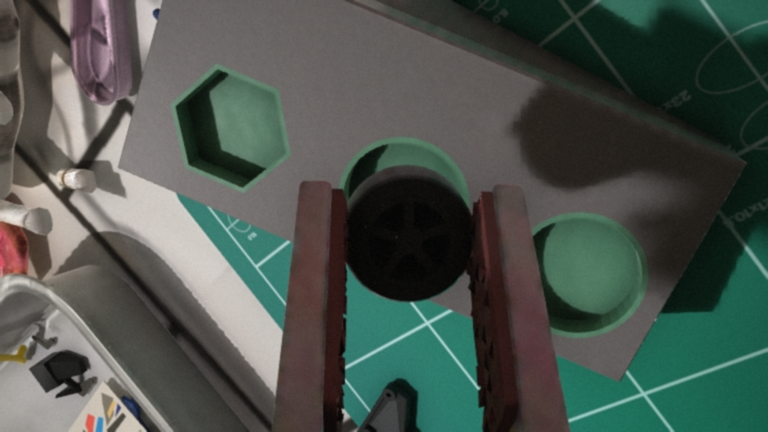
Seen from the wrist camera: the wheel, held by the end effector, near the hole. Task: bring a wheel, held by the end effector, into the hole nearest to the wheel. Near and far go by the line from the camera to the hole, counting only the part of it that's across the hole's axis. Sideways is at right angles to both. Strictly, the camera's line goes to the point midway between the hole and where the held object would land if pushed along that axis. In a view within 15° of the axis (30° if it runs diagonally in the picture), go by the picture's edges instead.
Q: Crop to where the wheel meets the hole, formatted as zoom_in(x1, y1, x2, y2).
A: zoom_in(320, 60, 600, 340)
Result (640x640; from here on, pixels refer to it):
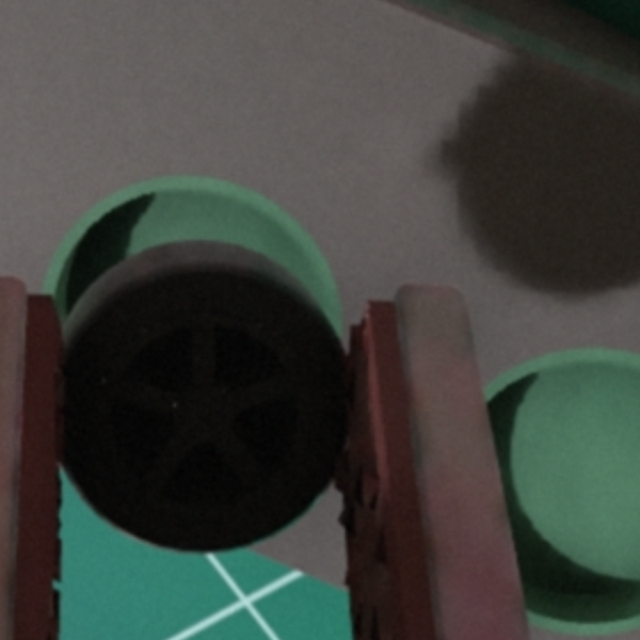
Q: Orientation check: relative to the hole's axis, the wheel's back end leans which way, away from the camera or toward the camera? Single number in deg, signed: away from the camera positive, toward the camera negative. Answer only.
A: -7
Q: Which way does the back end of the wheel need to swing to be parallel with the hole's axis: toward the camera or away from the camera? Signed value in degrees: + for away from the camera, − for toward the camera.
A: 7
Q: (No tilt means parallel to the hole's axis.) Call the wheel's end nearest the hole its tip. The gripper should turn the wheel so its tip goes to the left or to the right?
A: So the tip goes to the right.
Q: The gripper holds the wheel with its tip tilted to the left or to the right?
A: The tip is tilted to the left.
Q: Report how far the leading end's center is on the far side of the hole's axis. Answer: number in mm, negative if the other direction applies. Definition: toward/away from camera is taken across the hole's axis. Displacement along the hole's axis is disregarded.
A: -6.1
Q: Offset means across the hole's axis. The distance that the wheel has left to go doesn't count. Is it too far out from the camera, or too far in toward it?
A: Too far in toward the camera, 6.1 mm.
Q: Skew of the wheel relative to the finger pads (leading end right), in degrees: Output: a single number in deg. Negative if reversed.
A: 0
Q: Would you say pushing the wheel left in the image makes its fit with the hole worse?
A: No
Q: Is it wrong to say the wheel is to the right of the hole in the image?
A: No
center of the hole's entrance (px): x=189, y=326
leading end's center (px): x=195, y=378
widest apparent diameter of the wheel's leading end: 286 px
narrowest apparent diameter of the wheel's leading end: 274 px
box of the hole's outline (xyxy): [52, 188, 328, 456]
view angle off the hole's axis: 18°
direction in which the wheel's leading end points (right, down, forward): [-0.03, -0.25, 0.97]
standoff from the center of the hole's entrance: 30.8 mm
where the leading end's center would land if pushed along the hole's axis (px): x=235, y=284
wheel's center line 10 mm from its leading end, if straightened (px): x=178, y=416
